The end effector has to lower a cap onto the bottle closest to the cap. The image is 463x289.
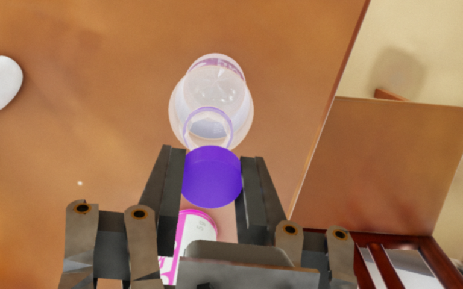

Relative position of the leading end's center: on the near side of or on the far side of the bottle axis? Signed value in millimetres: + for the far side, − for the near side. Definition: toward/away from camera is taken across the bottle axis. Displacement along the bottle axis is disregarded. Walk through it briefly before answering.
Leading end at (210, 171), bottle at (207, 137)
Gap along the axis ≈ 33.6 mm
Pushed straight on, it lands at (212, 150)
Its miss has a component of 12.7 px to the far side
Scale that way ≈ 1.59 px/mm
Offset = 12.7 / 1.59 = 8.0 mm
Final answer: +8.0
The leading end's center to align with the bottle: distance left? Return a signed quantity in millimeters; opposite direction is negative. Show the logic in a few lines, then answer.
Leading end at (210, 171), bottle at (207, 137)
Gap along the axis ≈ 33.6 mm
Pushed straight on, it lands at (212, 150)
Its miss has a component of 7.0 px right
Scale that way ≈ 1.67 px/mm
Offset = 7.0 / 1.67 = 4.2 mm
Final answer: +4.2
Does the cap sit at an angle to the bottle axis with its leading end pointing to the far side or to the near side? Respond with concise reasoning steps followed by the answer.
If it were straight, the cap would be seen about 22° from end-on
It's seen about 37° from end-on
Its tail end leans 37 - 22 = 15° to the far side, so its leading end points to the near side
Final answer: Near side
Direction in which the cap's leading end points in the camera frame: [-0.03, -0.54, 0.84]
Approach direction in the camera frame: [-0.02, -0.31, 0.95]
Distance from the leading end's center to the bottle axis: 9.0 mm
